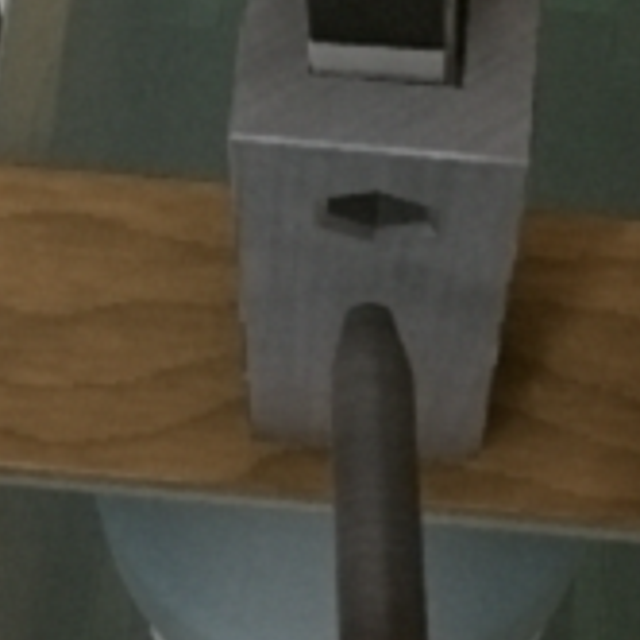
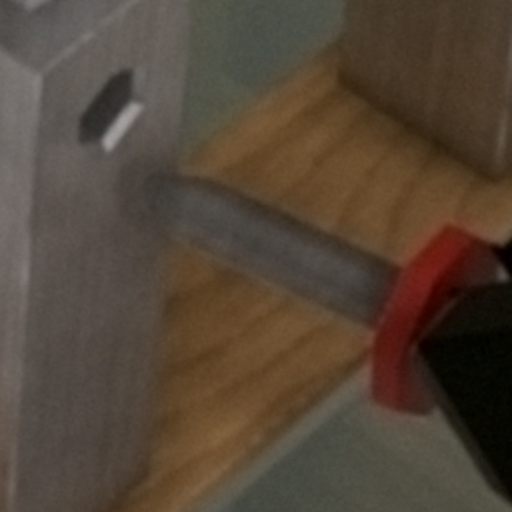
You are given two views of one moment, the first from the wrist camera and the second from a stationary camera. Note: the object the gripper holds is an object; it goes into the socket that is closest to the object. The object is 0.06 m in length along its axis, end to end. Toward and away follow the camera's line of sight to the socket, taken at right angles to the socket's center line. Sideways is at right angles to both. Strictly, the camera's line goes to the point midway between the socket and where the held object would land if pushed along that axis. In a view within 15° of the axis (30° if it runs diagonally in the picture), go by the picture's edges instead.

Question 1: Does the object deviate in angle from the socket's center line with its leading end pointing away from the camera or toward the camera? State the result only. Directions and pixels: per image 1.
Away
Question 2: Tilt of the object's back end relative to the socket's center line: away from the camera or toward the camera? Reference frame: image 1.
Toward
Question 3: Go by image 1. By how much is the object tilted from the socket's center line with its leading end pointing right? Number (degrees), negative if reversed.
-7
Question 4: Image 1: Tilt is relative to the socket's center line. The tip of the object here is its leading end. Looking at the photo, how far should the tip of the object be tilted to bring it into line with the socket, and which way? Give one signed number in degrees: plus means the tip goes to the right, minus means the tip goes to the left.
7°
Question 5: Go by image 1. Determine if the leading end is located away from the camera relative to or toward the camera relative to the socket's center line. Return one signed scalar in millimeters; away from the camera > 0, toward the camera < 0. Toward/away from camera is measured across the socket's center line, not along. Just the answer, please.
6.0
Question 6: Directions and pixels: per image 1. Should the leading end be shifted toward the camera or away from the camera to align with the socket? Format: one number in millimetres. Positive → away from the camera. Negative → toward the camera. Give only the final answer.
-6.0
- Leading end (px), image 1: [367, 310]
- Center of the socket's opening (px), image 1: [375, 216]
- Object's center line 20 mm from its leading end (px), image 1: [380, 590]
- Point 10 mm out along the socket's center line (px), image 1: [363, 356]
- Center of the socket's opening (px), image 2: [110, 111]
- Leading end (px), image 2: [148, 188]
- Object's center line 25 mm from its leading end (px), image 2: [399, 304]
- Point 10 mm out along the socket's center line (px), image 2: [200, 172]
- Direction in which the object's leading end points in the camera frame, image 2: [-0.83, -0.35, 0.43]
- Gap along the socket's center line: 4.7 mm
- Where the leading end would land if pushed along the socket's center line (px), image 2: [106, 160]
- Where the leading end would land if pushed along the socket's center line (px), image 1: [373, 247]
